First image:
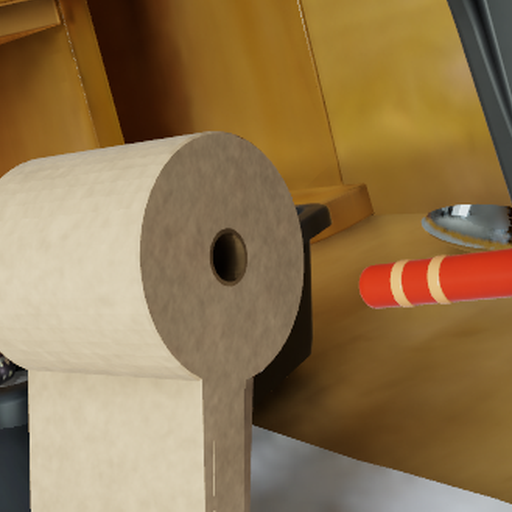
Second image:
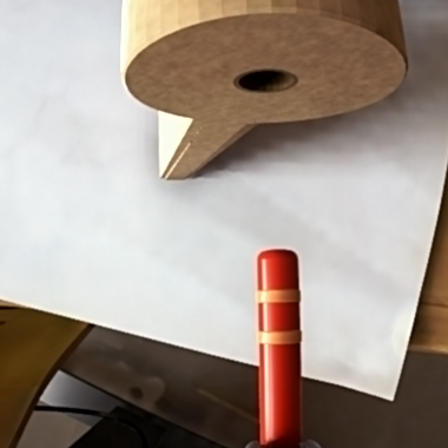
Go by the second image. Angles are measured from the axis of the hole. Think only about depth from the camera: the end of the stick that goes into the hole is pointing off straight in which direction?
Away from the camera
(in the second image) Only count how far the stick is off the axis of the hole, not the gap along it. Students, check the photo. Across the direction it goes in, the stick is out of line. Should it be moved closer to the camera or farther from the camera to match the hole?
Closer
